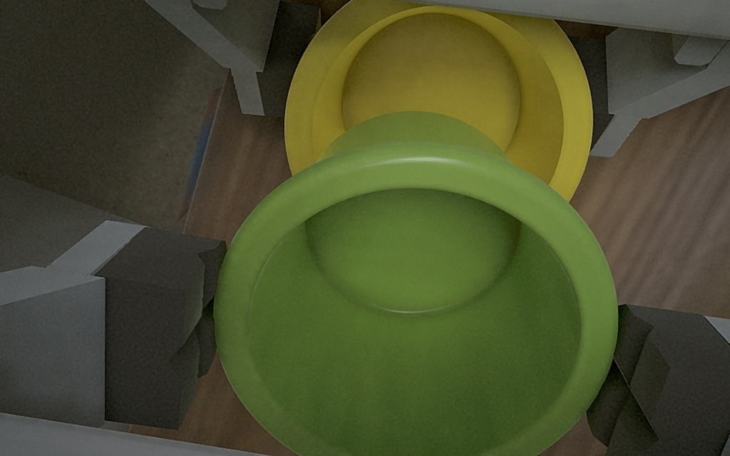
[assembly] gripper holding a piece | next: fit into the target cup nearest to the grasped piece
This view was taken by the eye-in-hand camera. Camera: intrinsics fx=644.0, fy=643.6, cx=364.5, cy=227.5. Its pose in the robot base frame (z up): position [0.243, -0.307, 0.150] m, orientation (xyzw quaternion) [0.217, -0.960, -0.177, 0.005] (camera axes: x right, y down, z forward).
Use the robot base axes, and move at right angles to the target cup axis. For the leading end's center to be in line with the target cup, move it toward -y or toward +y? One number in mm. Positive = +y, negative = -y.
-14
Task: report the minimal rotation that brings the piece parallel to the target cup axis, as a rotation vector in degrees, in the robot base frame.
[5, 2, 0]
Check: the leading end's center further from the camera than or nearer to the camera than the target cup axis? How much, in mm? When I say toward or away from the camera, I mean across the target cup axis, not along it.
13 mm further
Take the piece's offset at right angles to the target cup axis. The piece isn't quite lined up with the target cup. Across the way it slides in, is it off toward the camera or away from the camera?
away
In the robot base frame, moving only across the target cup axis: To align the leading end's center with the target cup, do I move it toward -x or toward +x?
+x
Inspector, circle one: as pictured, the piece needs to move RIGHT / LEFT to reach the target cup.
Right
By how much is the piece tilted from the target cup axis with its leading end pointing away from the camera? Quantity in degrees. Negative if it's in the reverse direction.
-5
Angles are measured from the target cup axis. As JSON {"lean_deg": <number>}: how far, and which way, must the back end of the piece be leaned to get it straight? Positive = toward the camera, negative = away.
{"lean_deg": 5}
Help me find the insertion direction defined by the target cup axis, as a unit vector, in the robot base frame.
[0.00, 0.00, -1.00]
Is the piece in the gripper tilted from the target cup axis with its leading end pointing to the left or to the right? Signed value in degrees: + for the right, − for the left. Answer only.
1
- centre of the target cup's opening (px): (436, 138)
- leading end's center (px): (411, 219)
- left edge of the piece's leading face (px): (301, 227)
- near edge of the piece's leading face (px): (402, 110)
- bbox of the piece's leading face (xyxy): [301, 110, 525, 314]
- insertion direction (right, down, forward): [0.07, -0.34, 0.94]
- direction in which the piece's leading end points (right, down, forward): [0.07, -0.43, 0.90]
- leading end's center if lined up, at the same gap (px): (437, 145)
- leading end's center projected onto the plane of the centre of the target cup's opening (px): (411, 209)
